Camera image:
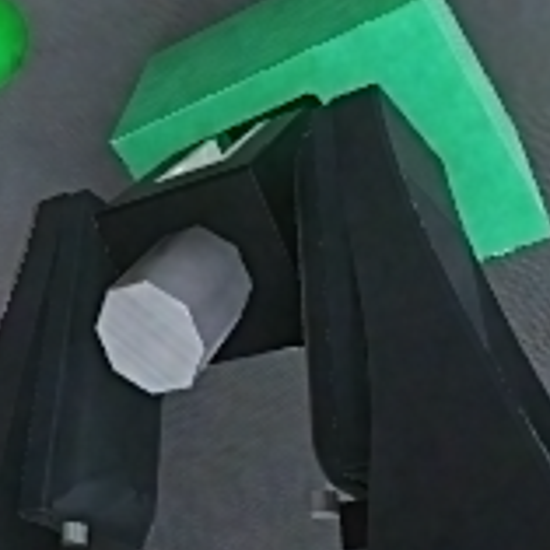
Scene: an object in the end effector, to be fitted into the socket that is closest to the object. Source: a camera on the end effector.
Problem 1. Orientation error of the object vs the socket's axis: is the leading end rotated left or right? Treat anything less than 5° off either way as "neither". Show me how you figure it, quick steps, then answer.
Leading end at (269, 198)
30 mm back along its center line: (201, 276)
If it were straight, that would be at (252, 323)
The difference has a component of 56.4 px left
At about 7.2 px/mm, that's 56.4 / 7.2 = 7.8 mm
Its rear end leans asin(7.8 / 30) = 15° that way, so its leading end points right
So: Right
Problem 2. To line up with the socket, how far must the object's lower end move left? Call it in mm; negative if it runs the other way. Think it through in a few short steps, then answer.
Leading end at (269, 198), socket at (279, 180)
Gap along the axis ≈ 9.4 mm
Pushed straight in, it lands at (273, 168)
Its miss has a component of 7.5 px left
Scale that way ≈ 5.55 px/mm
Offset = 7.5 / 5.55 = 1.4 mm
So: -1.4
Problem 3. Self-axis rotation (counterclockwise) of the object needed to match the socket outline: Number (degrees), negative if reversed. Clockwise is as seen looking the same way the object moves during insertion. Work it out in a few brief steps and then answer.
Across its leading end, its midline runs from (239, 128) to (299, 269)
Matched to the socket, that would run from (236, 129) to (302, 268)
So it's rolled about 2° clockwise
So: 2
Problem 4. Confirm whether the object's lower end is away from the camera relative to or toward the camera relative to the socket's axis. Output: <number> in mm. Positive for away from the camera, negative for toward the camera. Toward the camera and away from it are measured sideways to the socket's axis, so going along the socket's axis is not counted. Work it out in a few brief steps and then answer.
Leading end at (269, 198), socket at (279, 180)
Gap along the axis ≈ 9.4 mm
Pushed straight in, it lands at (273, 168)
Its miss has a component of 10.7 px toward the camera
Scale that way ≈ 4.67 px/mm
Offset = 10.7 / 4.67 = 2.3 mm
So: -2.3
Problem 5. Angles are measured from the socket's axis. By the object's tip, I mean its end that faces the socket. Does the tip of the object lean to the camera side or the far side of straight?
It leans to the far side, by 10°.
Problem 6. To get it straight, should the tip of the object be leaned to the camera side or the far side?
Lean it 10° to the camera side.
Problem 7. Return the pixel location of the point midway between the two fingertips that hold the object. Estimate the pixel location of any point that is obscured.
(227, 182)
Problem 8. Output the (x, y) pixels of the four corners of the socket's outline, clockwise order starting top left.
(175, 152), (314, 90), (386, 209), (248, 262)
